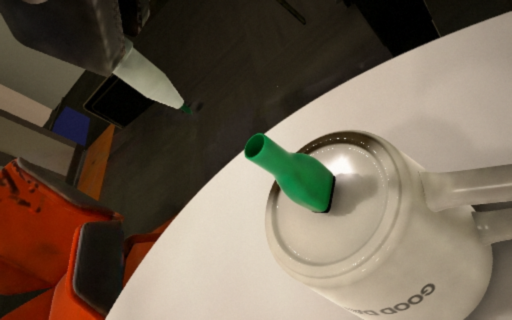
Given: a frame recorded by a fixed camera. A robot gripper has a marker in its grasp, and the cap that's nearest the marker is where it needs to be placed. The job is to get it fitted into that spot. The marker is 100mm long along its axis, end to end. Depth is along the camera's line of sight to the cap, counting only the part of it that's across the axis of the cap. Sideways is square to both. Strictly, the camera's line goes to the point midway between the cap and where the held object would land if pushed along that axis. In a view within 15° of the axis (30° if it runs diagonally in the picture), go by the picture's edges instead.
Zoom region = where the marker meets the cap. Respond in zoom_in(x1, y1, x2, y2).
zoom_in(100, 40, 290, 230)
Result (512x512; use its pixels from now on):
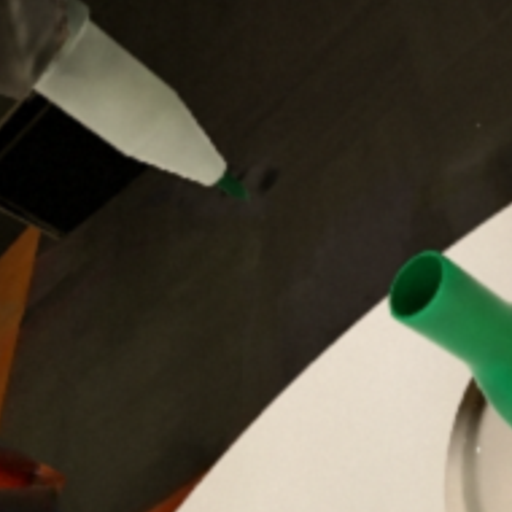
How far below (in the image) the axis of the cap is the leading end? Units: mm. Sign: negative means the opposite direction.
2.7
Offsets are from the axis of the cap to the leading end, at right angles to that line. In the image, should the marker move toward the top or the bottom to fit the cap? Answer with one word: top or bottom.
top
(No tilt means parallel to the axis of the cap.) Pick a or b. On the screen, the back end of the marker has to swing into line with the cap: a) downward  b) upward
a
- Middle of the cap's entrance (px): (416, 285)
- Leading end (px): (251, 201)
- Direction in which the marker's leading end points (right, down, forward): [0.64, 0.50, 0.58]
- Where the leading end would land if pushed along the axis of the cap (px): (412, 306)
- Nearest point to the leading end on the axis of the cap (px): (258, 177)
